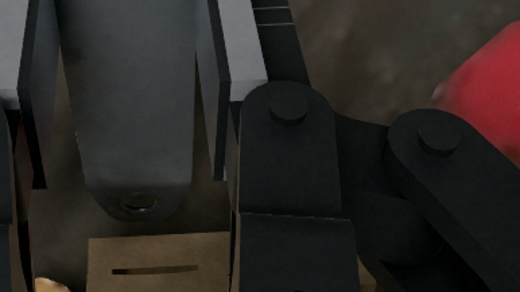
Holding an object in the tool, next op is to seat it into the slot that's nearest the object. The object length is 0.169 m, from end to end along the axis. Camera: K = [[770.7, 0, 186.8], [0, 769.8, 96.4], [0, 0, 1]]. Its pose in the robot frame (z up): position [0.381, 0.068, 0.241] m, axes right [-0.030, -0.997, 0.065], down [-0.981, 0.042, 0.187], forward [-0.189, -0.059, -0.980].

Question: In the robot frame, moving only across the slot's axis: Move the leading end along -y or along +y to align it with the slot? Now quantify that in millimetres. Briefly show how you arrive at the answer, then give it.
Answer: Move right ≈ 3.0 mm, along [0.00, -1.00, 0.00]
Move farther from the camera ≈ -12.3 mm, along [0.57, 0.00, -0.82]
y: 3.0 × -1.0 + -12.3 × 0.0 = -3.0 mm
=> 3.0 mm -y
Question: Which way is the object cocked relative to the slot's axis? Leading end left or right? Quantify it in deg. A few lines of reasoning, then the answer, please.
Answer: Leading end at (142, 220)
50 mm back along its center line: (133, 114)
If it were straight, that would be at (135, 88)
The difference has a component of 2.6 px left
At about 4.59 px/mm, that's 2.6 / 4.59 = 0.6 mm
Its tail end leans asin(0.6 / 50) = 1° that way, so its leading end points right
=> 1 degree right
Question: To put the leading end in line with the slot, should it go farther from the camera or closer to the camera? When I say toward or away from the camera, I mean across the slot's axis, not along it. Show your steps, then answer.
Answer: Leading end at (142, 220), slot at (155, 270)
Gap along the axis ≈ 5.3 mm
Pushed straight in, it lands at (142, 232)
Its miss has a component of 39.2 px farther from the camera
Scale that way ≈ 3.19 px/mm
Offset = 39.2 / 3.19 = 12.3 mm
=> closer
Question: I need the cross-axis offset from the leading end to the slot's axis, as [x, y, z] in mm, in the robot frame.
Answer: [-7.0, -2.9, 10.1]
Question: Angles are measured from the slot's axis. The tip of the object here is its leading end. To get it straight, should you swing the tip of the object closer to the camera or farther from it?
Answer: closer
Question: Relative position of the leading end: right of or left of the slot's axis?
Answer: left
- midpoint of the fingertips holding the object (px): (125, 7)
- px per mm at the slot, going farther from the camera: 3.3
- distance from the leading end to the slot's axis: 12.6 mm
